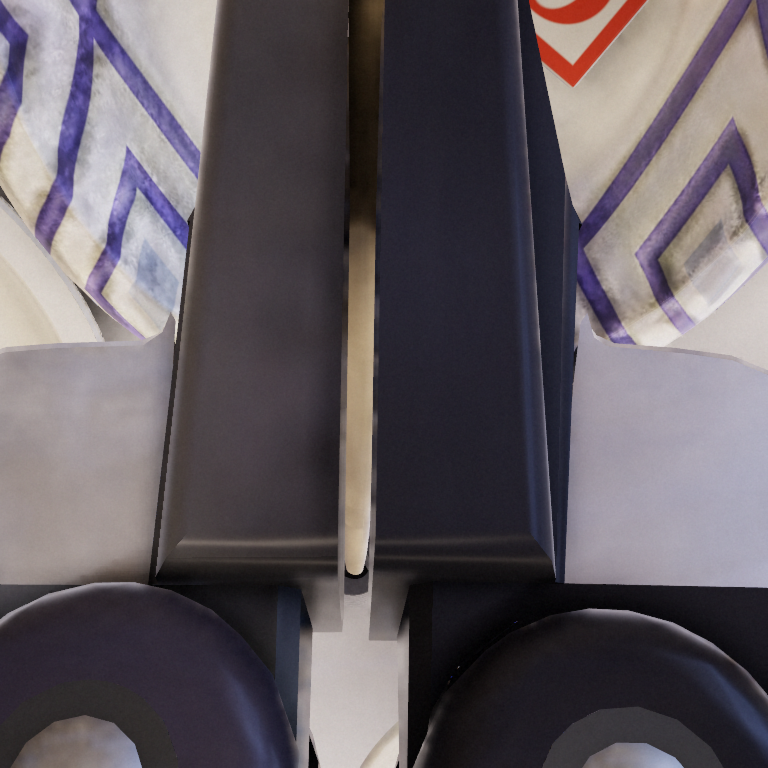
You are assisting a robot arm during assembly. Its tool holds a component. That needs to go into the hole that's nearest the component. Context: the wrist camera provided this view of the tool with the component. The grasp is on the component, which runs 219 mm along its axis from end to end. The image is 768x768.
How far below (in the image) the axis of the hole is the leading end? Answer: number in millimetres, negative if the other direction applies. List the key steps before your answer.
Leading end at [354, 568], hole at [353, 563]
Gap along the axis ≈ 6.6 mm
Pushed straight in, it lands at [354, 573]
Its miss has a component of 9.9 px down in the image
Scale that way ≈ 4.15 px/mm
Offset = 9.9 / 4.15 = 2.4 mm
=> 2.4

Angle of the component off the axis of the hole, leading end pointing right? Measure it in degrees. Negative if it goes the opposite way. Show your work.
Leading end at [354, 568]
50 mm back along its center line: [356, 520]
If it were straight, that would be at [356, 516]
The difference has a component of 0.2 px left
At about 5.53 px/mm, that's 0.2 / 5.53 = 0.0 mm
Its back end leans asin(0.0 / 50) = 0° that way
=> 0

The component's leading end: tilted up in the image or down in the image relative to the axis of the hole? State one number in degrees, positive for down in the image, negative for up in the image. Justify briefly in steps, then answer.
Leading end at [354, 568]
50 mm back along its center line: [356, 520]
If it were straight, that would be at [356, 516]
The difference has a component of 3.3 px down in the image
At about 5.44 px/mm, that's 3.3 / 5.44 = 0.6 mm
Its back end leans asin(0.6 / 50) = 1° that way, so its leading end points up in the image
=> -1

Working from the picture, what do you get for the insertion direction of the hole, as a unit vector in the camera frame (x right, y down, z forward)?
[-0.04, 0.38, 0.92]

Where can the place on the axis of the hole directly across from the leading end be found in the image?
[353, 557]
